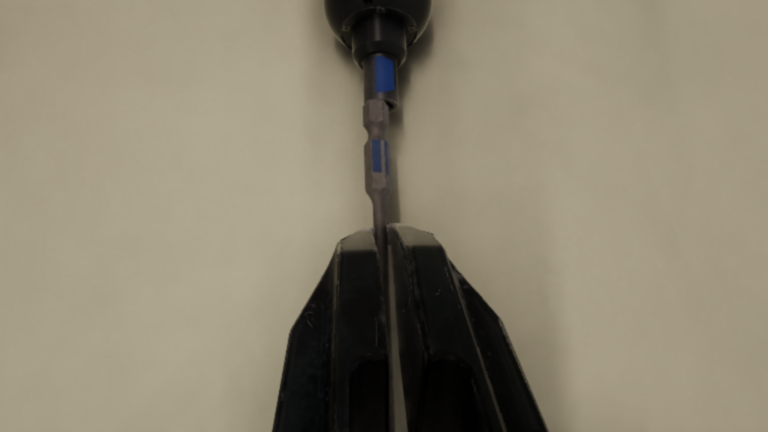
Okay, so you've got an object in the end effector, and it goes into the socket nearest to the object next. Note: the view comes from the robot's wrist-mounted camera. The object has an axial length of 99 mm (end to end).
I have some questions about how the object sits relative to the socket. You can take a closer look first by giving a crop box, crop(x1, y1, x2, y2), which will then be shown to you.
crop(290, 10, 490, 210)
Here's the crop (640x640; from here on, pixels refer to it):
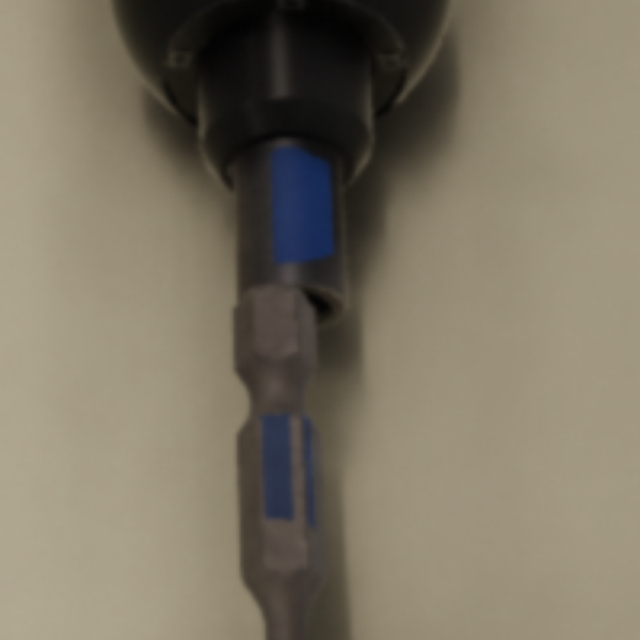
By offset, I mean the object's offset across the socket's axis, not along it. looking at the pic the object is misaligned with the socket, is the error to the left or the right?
to the left
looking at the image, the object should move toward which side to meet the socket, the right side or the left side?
the right side
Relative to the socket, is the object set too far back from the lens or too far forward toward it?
Too far forward toward the lens, 8 mm.
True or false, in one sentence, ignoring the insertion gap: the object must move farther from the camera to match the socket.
True, it must move farther from the camera.
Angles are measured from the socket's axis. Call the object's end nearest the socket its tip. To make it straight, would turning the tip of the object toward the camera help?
Yes
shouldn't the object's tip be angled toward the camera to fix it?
yes
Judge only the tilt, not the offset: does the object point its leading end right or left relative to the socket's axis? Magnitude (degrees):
0°
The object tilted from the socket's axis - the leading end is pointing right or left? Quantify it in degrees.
0°
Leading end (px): (273, 298)
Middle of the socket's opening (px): (293, 310)
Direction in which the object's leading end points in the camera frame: [-0.04, -0.97, 0.25]
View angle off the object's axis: 61°
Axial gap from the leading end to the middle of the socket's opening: 3 mm
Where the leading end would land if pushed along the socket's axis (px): (272, 266)
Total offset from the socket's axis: 9 mm
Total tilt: 2°
